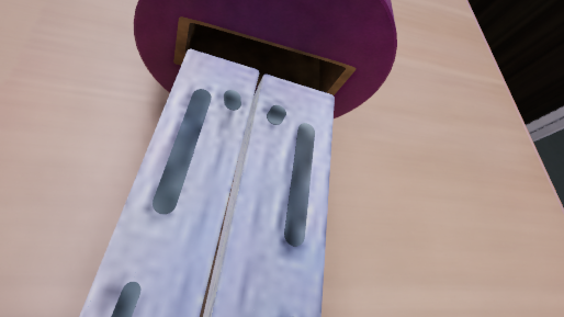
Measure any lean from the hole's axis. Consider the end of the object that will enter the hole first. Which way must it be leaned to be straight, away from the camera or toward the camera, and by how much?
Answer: Toward the camera, 1.7°

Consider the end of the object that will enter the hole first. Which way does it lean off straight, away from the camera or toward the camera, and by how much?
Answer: Away from the camera, 1.7°

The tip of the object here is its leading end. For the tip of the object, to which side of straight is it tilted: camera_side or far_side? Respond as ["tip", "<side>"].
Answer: ["tip", "far_side"]

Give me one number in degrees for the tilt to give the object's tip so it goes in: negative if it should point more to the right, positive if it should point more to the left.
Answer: +4.8°

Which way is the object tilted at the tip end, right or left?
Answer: Right

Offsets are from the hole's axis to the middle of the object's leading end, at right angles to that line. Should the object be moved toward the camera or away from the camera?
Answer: toward the camera

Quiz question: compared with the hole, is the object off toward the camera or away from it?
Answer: Away from it

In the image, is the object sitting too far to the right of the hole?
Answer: No
